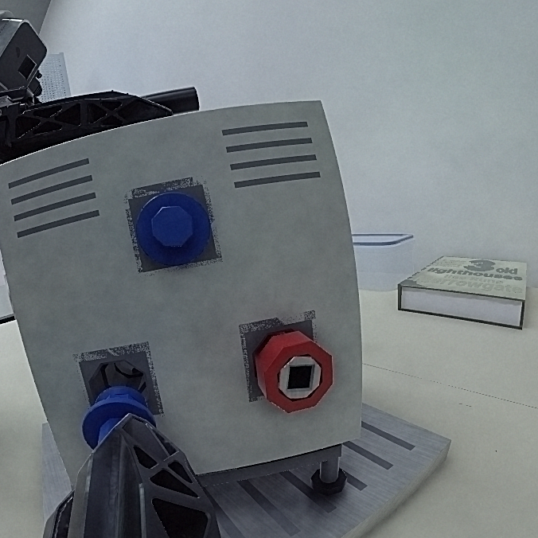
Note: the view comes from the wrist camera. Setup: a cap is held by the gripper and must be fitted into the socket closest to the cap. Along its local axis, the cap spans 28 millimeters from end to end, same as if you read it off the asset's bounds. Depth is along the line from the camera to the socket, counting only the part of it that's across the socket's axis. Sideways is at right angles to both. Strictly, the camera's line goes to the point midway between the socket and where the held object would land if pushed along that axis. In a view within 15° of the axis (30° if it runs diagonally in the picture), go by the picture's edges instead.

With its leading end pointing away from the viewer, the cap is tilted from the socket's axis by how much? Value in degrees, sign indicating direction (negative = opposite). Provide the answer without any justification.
-3.6
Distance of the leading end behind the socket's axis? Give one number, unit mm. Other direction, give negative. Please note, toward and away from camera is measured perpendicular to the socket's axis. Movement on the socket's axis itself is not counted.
4
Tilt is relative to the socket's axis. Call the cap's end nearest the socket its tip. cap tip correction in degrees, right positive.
8.3
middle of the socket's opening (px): [119, 388]
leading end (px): [121, 405]
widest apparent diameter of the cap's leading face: 49 px
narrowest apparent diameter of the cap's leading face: 41 px
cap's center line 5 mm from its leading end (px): [120, 413]
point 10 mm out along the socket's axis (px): [114, 400]
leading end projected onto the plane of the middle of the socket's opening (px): [123, 401]
